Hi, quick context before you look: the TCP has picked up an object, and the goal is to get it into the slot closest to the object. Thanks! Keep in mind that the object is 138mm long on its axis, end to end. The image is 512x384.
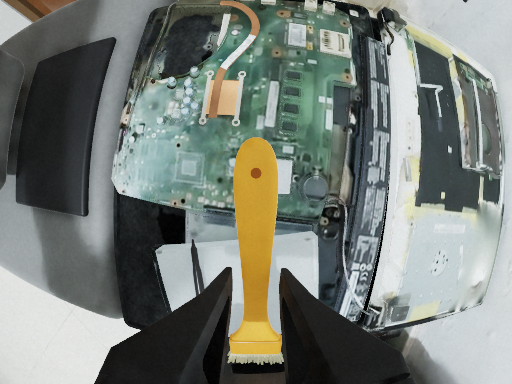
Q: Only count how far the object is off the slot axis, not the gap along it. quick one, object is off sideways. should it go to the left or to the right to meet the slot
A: to the right
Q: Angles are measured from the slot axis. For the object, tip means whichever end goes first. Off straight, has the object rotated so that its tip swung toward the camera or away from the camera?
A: Away from the camera
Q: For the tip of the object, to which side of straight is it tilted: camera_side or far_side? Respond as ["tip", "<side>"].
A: ["tip", "far_side"]
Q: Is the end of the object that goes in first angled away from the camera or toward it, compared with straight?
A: away
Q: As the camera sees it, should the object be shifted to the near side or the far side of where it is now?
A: the near side
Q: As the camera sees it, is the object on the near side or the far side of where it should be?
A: the far side
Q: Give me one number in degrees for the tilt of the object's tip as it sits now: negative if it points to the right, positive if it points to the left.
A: +5°
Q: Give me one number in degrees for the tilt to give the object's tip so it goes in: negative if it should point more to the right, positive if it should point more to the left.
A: -5°
